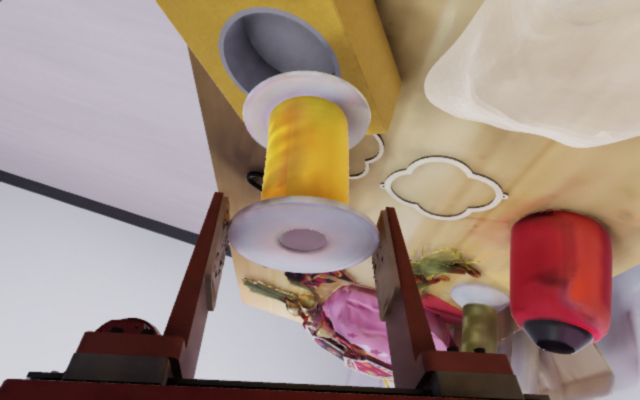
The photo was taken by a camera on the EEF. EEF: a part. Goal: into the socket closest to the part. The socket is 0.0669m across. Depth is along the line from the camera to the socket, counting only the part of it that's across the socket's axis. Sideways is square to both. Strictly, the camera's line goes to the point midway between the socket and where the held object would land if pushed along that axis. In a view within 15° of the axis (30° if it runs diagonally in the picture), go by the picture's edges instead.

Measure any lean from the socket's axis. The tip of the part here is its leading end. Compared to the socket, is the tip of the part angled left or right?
Left.

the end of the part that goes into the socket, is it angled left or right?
left

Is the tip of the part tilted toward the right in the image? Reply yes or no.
no

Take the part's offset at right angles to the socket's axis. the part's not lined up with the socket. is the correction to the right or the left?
to the left

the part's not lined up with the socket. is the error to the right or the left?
to the right

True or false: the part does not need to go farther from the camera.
False

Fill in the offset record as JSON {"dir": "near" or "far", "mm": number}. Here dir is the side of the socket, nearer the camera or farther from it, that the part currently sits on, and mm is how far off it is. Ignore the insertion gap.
{"dir": "near", "mm": 22}

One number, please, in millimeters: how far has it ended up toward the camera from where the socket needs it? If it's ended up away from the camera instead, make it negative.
+22 mm
